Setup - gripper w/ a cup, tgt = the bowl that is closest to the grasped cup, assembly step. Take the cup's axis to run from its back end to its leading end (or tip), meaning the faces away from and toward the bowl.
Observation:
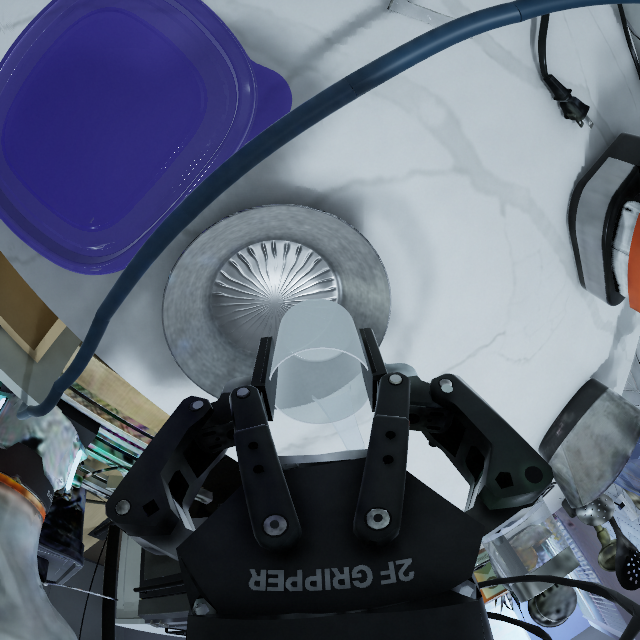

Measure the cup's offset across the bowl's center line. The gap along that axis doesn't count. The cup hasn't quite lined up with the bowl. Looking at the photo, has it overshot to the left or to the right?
It has overshot to the right.
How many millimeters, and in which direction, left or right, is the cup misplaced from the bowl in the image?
18.4 mm, right
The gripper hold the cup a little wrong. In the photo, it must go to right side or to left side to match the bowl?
Left side
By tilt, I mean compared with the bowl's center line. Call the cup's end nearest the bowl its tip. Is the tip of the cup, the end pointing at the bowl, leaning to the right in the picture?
Yes
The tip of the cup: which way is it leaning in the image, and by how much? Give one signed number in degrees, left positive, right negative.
-11°
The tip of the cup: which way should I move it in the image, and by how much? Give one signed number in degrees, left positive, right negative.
11°
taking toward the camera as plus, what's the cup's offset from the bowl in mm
-9.4 mm
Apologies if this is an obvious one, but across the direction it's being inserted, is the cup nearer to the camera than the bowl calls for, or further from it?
further
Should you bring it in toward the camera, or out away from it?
In toward the camera
